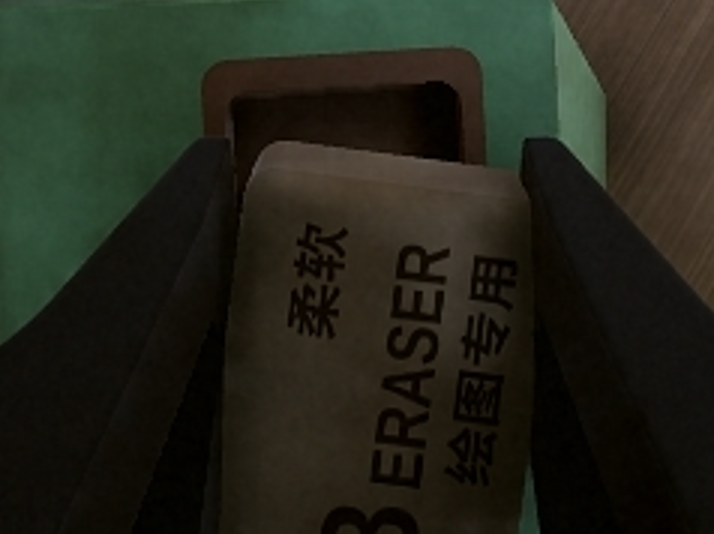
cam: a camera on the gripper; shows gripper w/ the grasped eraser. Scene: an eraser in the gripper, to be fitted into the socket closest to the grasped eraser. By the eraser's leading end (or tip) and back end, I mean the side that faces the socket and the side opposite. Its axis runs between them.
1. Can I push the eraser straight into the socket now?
Not yet. Turn the eraser 10° counterclockwise, as seen from its back end. Move the eraser 2 mm left. Then slide it straight in.

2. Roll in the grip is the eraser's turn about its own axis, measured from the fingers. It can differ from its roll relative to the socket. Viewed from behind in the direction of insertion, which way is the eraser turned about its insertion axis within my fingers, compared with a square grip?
Clockwise
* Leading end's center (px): (373, 373)
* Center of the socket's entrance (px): (352, 270)
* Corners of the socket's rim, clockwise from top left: (223, 94), (460, 80), (480, 445), (243, 461)
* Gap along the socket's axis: 29 mm
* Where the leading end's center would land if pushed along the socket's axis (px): (367, 266)
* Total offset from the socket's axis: 2 mm
